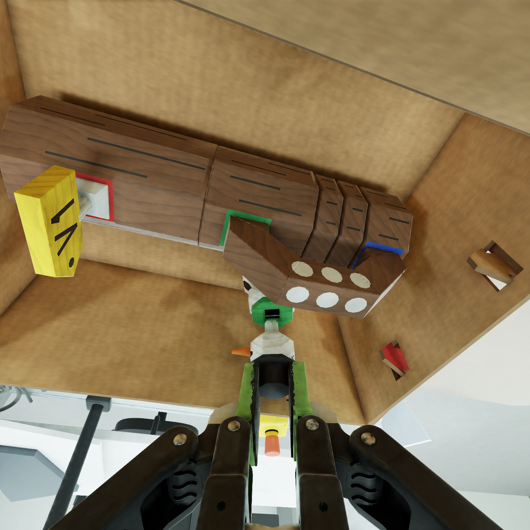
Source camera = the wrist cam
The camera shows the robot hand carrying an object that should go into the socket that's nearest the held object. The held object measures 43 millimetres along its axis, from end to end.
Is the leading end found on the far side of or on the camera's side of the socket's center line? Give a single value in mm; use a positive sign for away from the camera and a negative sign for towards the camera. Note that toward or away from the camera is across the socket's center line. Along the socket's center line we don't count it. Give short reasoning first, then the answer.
Leading end at x=271, y=322, socket at x=272, y=315
Gap along the axis ≈ 2.7 mm
Pushed straight in, it lands at x=271, y=319
Its miss has a component of 4.0 px away from the camera
Scale that way ≈ 1.05 px/mm
Offset = 4.0 / 1.05 = 3.8 mm
Final answer: 3.8

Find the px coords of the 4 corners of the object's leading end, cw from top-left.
x=265, y=319, x=276, y=319, x=276, y=326, x=266, y=326

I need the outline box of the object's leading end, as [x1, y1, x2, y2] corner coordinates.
[265, 319, 276, 326]

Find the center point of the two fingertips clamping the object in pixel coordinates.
x=273, y=379

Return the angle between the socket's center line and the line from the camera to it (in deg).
50

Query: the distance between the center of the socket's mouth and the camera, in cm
18.1 cm

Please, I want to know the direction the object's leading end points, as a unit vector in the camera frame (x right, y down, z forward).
[-0.01, -0.65, 0.76]

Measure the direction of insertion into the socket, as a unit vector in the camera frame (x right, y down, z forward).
[-0.02, -0.64, 0.77]

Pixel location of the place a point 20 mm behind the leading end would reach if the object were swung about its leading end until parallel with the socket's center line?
x=272, y=350

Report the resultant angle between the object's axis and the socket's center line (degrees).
1
